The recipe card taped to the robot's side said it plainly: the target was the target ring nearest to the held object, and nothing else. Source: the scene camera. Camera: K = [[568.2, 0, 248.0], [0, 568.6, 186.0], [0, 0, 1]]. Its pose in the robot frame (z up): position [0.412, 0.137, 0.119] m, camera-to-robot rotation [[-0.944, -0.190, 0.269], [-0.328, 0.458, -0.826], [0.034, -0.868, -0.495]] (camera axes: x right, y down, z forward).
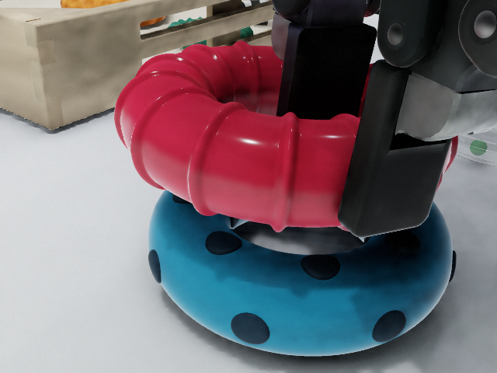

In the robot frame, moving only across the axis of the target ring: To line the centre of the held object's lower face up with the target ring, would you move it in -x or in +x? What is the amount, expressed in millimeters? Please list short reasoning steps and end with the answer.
Move right ≈ 7.5 mm, along [-0.97, -0.23, 0.00]
Move away from the camera ≈ 1.9 mm, along [0.23, -0.97, 0.00]
x: 7.5 × -0.97 + 1.9 × 0.23 = -6.8 mm
Answer: 6.8 mm -x
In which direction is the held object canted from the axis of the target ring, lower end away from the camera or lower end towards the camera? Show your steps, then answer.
If it were straight, the held object would be seen about 63° from end-on
It's seen about 65° from end-on
Its rear end leans 65 - 63 = 2° away from the camera, so its lower end points towards the camera
Answer: towards
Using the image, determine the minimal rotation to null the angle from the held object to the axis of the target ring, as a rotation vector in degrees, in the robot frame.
[-3, 2, 0]
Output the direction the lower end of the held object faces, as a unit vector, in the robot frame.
[0.04, 0.05, -1.00]
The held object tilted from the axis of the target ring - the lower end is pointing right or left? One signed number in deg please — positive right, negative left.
-3
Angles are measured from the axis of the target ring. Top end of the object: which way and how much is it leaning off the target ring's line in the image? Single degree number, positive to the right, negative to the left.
3°
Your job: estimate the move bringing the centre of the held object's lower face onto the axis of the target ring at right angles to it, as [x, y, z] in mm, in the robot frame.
[-6.9, -3.5, 0.0]
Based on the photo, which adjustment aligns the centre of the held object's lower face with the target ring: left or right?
right
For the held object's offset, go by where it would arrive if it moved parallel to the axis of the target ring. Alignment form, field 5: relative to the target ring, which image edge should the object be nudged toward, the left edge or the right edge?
Right edge
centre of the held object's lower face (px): (279, 165)
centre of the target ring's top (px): (301, 192)
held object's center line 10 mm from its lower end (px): (283, 135)
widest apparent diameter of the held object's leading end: 270 px
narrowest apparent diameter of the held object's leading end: 115 px
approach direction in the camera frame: [-0.03, 0.87, 0.49]
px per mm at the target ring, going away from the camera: 1.6
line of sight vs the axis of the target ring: 60°
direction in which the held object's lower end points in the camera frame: [-0.09, 0.88, 0.46]
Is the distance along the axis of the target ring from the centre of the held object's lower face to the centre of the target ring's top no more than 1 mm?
no
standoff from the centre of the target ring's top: 9.9 mm
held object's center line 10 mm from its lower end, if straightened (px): (281, 135)
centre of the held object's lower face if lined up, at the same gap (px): (304, 164)
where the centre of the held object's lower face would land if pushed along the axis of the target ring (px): (277, 193)
